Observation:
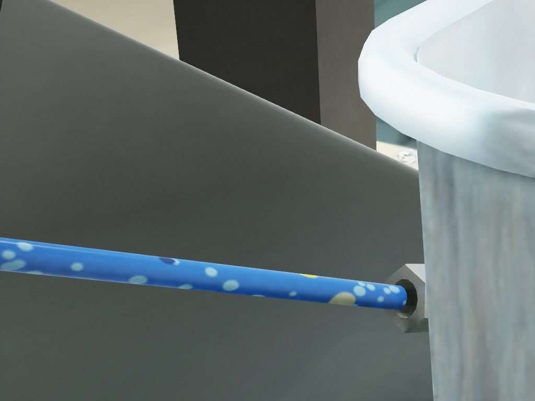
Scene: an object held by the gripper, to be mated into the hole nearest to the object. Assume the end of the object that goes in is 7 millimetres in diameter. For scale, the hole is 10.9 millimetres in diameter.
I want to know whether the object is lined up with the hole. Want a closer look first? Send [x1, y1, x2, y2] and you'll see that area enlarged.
[290, 230, 420, 360]
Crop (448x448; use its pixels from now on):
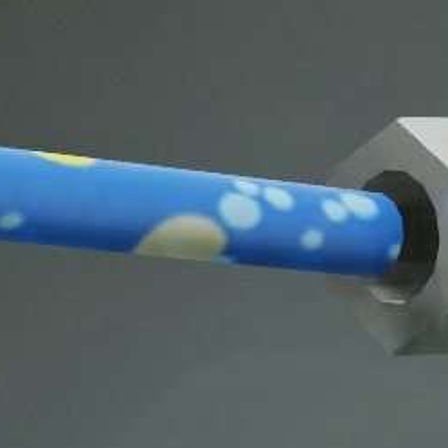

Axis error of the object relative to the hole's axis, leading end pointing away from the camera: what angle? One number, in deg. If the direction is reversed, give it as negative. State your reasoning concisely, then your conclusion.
Leading end at (372, 235)
30 mm back along its center line: (104, 205)
If it were straight, that would be at (82, 239)
The difference has a component of 20.7 px nearer to the camera
At about 8.16 px/mm, that's 20.7 / 8.16 = 2.5 mm
Its tail end leans asin(2.5 / 30) = 5° that way, so its leading end points further from the camera
Final answer: +5

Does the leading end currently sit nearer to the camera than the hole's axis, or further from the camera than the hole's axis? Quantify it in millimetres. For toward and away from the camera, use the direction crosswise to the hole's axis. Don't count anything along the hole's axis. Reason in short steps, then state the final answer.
Leading end at (372, 235), hole at (393, 236)
Gap along the axis ≈ 2.1 mm
Pushed straight in, it lands at (391, 234)
Its miss has a component of 1.5 px further from the camera
Scale that way ≈ 8.43 px/mm
Offset = 1.5 / 8.43 = 0.2 mm
Final answer: Further, 0.2 mm

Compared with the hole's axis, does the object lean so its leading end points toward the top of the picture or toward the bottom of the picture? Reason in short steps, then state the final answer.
Leading end at (372, 235)
30 mm back along its center line: (104, 205)
If it were straight, that would be at (82, 239)
The difference has a component of 33.4 px toward the top of the picture
At about 13.18 px/mm, that's 33.4 / 13.18 = 2.5 mm
Its tail end leans asin(2.5 / 30) = 5° that way, so its leading end points toward the bottom of the picture
Final answer: Down

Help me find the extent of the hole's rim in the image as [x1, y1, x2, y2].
[348, 170, 439, 302]

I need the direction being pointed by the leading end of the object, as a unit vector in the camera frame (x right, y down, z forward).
[0.76, 0.13, 0.64]

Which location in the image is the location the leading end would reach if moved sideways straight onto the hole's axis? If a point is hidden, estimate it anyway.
(374, 236)
